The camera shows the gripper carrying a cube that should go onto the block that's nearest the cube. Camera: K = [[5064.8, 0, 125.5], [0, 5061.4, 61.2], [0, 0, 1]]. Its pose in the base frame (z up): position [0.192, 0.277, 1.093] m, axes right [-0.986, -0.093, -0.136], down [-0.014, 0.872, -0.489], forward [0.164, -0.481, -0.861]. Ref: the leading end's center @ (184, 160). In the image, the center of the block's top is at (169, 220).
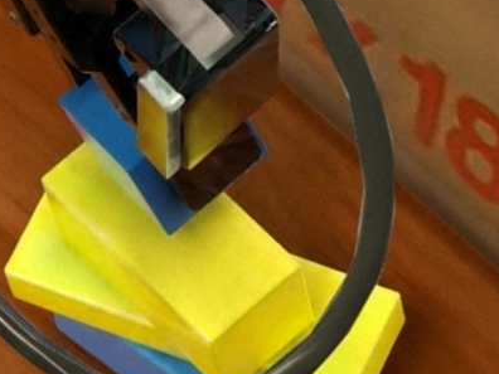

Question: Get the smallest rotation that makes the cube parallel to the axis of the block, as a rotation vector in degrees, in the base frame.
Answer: [-4, -12, 0]
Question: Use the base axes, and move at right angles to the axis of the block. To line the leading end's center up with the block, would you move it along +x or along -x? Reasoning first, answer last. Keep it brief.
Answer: Move right ≈ -7.1 mm, along [-0.95, -0.32, 0.00]
Move farther from the camera ≈ -7.8 mm, along [0.32, -0.95, 0.00]
x: -7.1 × -0.95 + -7.8 × 0.32 = 4.2 mm
Answer: +x
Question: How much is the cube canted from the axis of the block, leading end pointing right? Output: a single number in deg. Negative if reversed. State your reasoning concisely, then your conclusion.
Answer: Leading end at (184, 160)
10 mm back along its center line: (170, 137)
If it were straight, that would be at (179, 139)
The difference has a component of 7.8 px left
At about 4.41 px/mm, that's 7.8 / 4.41 = 1.8 mm
Its top leans asin(1.8 / 10) = 10° that way, so its leading end points right
Answer: 10
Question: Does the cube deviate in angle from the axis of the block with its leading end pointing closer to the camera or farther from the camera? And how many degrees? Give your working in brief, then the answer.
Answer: Leading end at (184, 160)
10 mm back along its center line: (170, 137)
If it were straight, that would be at (179, 139)
The difference has a component of 4.9 px farther from the camera
At about 3.84 px/mm, that's 4.9 / 3.84 = 1.3 mm
Its top leans asin(1.3 / 10) = 7° that way, so its leading end points closer to the camera
Answer: 7° closer
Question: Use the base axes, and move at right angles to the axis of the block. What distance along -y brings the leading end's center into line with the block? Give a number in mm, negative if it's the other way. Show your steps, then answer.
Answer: Move right ≈ -7.1 mm, along [-0.95, -0.32, 0.00]
Move farther from the camera ≈ -7.8 mm, along [0.32, -0.95, 0.00]
y: -7.1 × -0.32 + -7.8 × -0.95 = 9.7 mm
Answer: -9.7
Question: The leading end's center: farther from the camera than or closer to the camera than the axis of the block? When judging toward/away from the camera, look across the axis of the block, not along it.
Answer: farther
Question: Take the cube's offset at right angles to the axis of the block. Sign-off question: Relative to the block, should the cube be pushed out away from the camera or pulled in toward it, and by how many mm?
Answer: In toward the camera, 7.8 mm
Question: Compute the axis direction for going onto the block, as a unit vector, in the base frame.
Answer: [0.00, 0.00, -1.00]
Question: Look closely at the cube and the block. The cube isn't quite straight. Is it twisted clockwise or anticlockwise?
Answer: clockwise
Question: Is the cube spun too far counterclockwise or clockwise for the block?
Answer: Clockwise
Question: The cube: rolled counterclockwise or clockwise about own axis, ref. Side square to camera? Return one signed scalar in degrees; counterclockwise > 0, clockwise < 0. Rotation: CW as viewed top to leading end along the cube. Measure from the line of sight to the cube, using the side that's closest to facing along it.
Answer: 10
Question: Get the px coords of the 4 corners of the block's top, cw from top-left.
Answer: (38, 178), (130, 101), (302, 264), (209, 343)
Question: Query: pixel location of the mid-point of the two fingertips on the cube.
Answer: (176, 139)
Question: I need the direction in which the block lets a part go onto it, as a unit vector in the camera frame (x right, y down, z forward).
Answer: [0.14, 0.49, 0.86]
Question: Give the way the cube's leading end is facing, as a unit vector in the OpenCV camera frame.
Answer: [0.33, 0.54, 0.78]
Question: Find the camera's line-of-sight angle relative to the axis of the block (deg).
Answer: 29
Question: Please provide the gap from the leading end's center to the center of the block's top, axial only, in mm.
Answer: 11.6
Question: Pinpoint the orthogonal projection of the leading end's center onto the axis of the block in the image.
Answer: (162, 197)
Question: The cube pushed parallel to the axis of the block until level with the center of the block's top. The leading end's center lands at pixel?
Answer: (191, 183)
